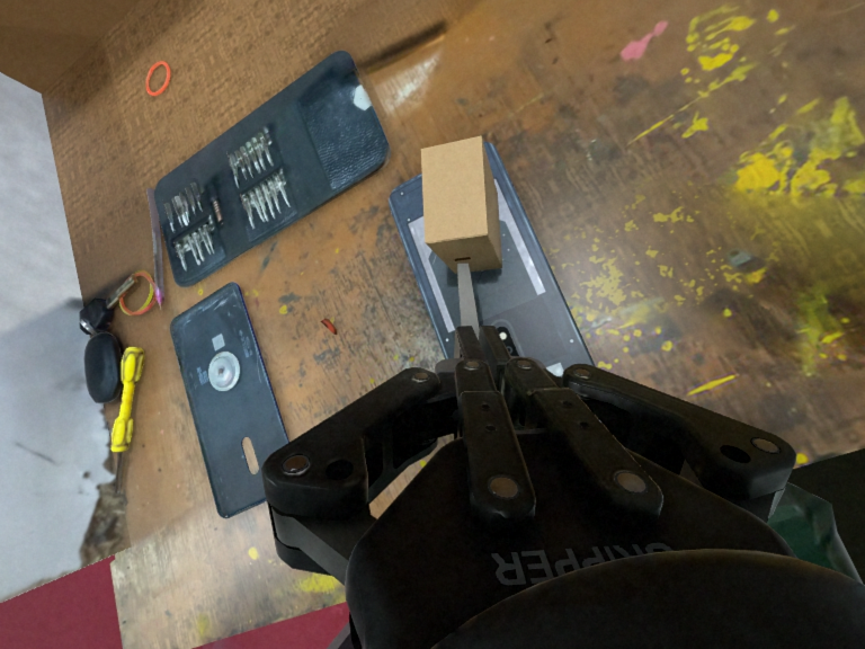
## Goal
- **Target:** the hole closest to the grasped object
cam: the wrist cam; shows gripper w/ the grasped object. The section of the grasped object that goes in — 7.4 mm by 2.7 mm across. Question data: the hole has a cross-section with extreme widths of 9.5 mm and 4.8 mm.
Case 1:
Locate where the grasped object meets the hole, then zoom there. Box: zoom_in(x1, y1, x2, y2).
zoom_in(410, 210, 530, 330)
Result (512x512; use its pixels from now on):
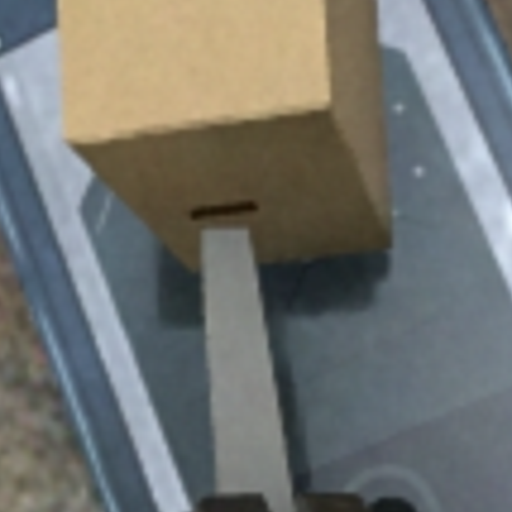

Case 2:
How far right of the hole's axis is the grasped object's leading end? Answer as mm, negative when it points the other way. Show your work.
Leading end at (224,233), hole at (221,210)
Gap along the axis ≈ 4.9 mm
Pushed straight in, it lands at (222,195)
Its miss has a component of 2.1 px right
Scale that way ≈ 7.82 px/mm
Offset = 2.1 / 7.82 = 0.3 mm
So: 0.3

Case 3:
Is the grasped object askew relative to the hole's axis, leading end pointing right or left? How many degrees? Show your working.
Leading end at (224,233)
30 mm back along its center line: (248,434)
If it were straight, that would be at (237,468)
The difference has a component of 12.5 px right
At about 8.36 px/mm, that's 12.5 / 8.36 = 1.5 mm
Its tail end leans asin(1.5 / 30) = 3° that way, so its leading end points left
So: left, 3°

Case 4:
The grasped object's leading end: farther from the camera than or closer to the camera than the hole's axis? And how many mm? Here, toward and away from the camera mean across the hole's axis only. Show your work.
Leading end at (224,233), hole at (221,210)
Gap along the axis ≈ 4.9 mm
Pushed straight in, it lands at (222,195)
Its miss has a component of 14.7 px closer to the camera
Scale that way ≈ 2.31 px/mm
Offset = 14.7 / 2.31 = 6.4 mm
So: closer, 6.4 mm

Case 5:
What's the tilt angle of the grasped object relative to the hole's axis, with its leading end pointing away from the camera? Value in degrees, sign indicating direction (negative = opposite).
23

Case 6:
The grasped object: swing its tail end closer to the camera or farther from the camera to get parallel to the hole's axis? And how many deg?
farther, 23°

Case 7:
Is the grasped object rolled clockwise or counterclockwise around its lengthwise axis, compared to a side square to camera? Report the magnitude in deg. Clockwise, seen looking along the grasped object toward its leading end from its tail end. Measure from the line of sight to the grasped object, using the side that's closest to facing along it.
Hard to tell from this view: somewhere between 23° clockwise and 15° counterclockwise. I'd look again from closer, or from another side.

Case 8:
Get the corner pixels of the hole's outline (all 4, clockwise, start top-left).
(181,210), (253,200), (260,210), (190,219)

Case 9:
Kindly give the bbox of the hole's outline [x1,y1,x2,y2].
[181, 200, 260, 219]

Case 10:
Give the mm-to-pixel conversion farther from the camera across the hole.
2.2

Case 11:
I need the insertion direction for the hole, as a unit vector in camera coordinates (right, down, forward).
[-0.04, -0.99, 0.12]
